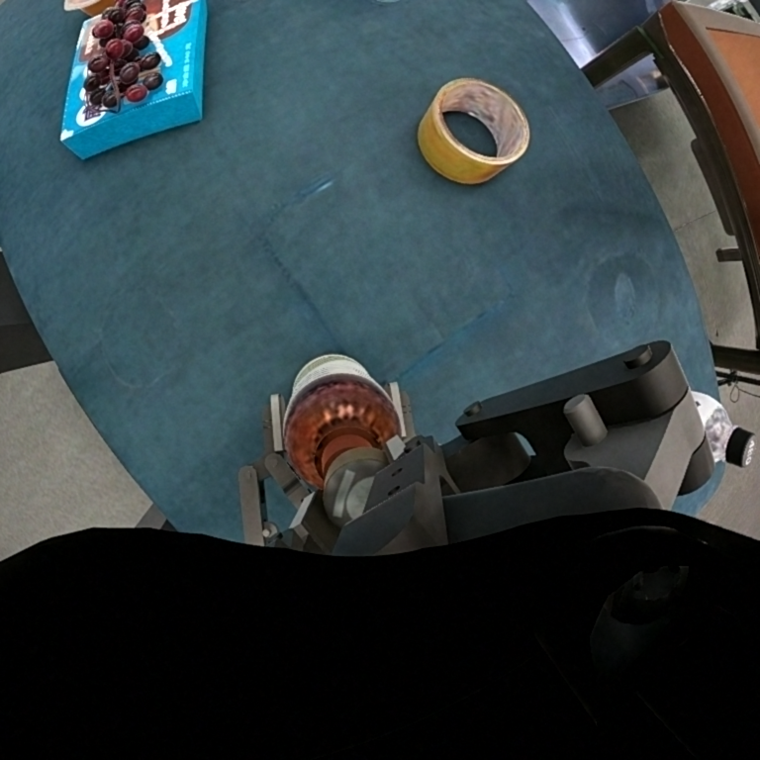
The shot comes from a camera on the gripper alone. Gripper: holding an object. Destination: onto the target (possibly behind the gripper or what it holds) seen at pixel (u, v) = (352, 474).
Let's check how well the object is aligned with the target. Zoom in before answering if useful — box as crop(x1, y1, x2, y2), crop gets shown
crop(310, 420, 450, 560)
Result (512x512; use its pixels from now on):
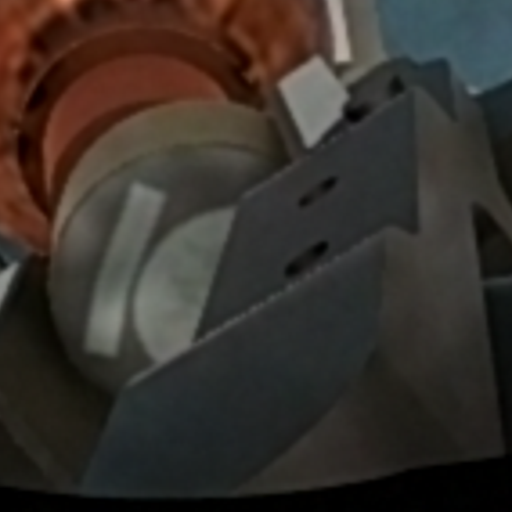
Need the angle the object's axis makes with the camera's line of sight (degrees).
17
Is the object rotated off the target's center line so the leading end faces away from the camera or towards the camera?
Away
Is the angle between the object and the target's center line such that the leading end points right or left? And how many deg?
4° right
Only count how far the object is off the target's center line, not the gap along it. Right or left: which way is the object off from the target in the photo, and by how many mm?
Right, 3.7 mm
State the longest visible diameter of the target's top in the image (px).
215
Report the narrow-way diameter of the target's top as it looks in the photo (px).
193
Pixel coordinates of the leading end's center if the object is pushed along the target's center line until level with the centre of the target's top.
(184, 183)
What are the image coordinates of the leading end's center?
(202, 240)
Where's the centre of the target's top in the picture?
(156, 200)
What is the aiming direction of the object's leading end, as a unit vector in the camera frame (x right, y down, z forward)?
[-0.05, -0.02, 1.00]
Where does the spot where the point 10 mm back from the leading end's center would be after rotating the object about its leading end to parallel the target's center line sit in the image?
(215, 284)
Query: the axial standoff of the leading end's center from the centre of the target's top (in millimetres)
15.3
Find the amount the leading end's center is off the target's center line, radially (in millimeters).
3.9
